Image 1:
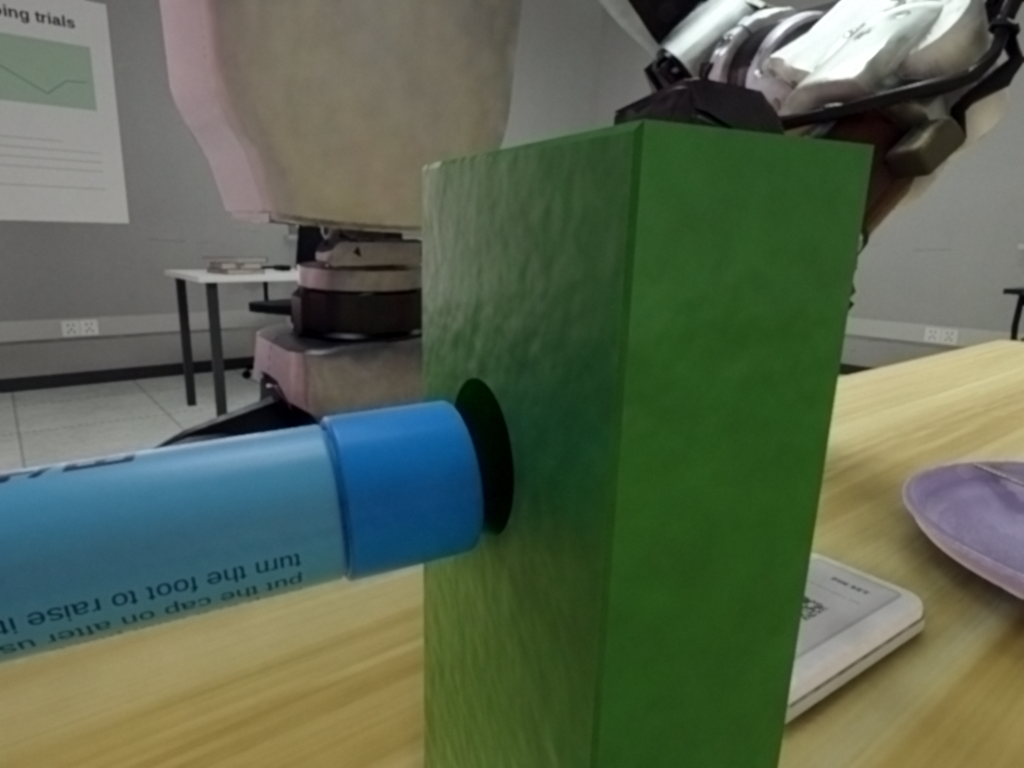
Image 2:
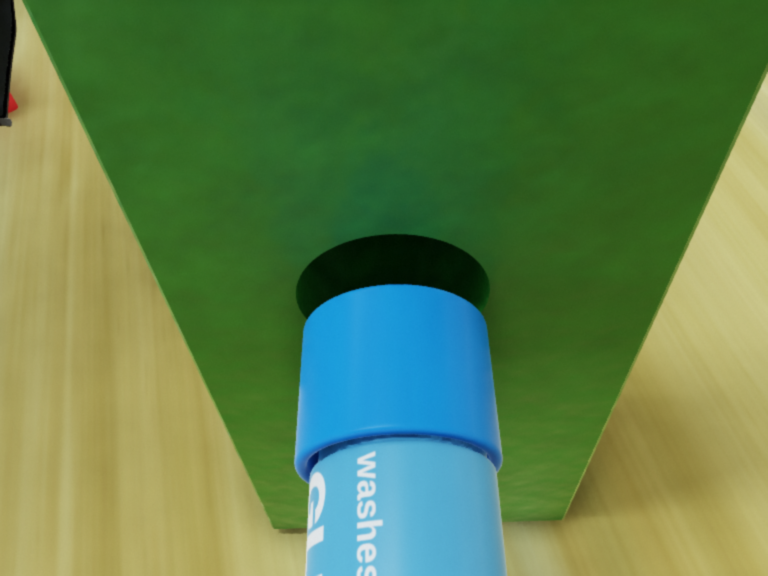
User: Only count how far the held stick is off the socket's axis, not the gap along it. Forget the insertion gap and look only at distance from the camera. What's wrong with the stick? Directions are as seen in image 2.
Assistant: Too far from the camera.
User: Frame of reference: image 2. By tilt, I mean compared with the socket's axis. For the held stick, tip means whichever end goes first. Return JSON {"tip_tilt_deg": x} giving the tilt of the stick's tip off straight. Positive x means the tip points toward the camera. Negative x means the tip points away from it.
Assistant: {"tip_tilt_deg": 3.3}
